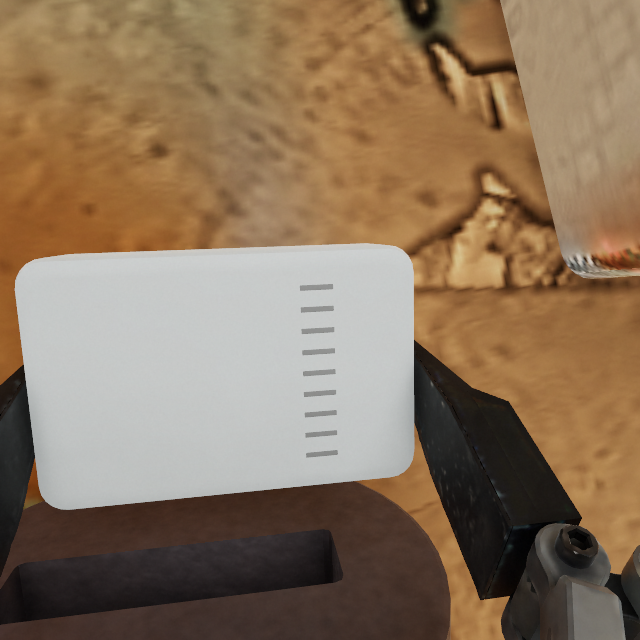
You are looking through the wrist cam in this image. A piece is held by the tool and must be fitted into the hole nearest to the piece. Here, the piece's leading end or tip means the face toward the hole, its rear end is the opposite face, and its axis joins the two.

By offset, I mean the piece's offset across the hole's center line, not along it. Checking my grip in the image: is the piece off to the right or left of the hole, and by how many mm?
Right, 16 mm
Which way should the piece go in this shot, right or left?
It should go left.
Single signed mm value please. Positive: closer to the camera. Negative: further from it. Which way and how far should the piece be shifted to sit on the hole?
-7
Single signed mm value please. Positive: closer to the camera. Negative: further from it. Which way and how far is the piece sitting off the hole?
7
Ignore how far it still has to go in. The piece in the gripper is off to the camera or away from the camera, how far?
To the camera, 7 mm.
